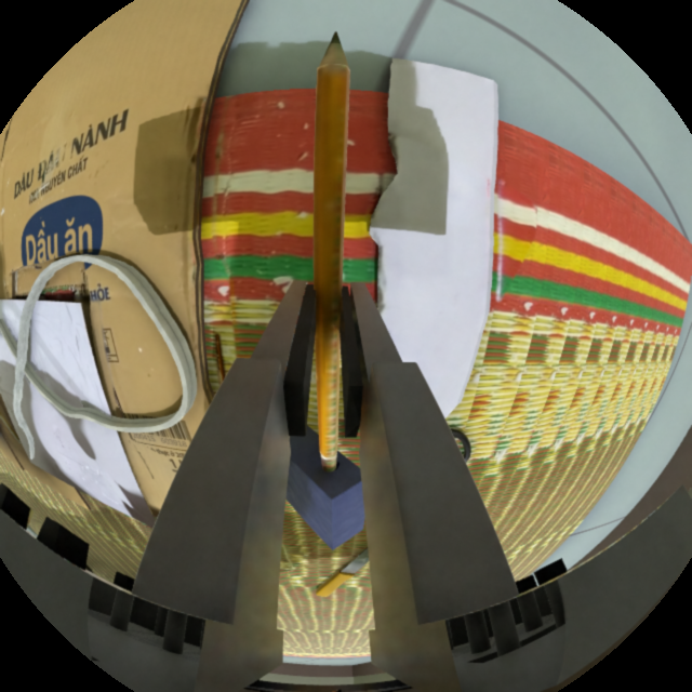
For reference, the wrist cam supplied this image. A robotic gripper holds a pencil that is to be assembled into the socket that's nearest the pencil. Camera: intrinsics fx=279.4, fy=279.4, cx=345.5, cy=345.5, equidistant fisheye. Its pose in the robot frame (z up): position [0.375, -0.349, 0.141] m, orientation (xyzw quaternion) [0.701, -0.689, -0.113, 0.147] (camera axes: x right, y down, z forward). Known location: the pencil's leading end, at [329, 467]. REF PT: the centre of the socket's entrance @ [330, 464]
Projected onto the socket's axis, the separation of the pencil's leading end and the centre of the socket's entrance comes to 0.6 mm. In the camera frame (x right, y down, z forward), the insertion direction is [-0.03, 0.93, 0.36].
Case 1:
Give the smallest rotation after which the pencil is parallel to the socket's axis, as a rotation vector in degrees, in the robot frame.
[0, 12, 0]
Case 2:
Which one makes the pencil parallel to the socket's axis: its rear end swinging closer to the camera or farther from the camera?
Farther
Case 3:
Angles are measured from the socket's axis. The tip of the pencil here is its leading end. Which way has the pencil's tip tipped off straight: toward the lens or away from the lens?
Away from the lens, by 12°.
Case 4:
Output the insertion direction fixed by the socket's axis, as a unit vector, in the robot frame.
[-1.00, 0.00, 0.00]
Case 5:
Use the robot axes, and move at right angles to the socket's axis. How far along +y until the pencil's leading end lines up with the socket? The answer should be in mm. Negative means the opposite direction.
-0.7
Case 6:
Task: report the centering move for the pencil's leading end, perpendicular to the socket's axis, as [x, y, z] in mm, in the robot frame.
[0.0, -0.7, -2.1]
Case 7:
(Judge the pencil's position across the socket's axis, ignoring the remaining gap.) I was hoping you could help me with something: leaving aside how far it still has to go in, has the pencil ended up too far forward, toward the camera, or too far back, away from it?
forward
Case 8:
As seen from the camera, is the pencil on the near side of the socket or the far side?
near
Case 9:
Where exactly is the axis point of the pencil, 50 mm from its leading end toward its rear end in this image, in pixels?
[328, 391]
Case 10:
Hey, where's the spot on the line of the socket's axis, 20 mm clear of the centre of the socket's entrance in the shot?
[330, 433]
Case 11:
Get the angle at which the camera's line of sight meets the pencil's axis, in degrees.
32°
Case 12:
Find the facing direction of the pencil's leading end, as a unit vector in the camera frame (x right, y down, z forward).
[-0.04, 0.83, 0.55]
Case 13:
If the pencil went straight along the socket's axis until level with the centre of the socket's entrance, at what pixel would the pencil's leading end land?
[329, 467]
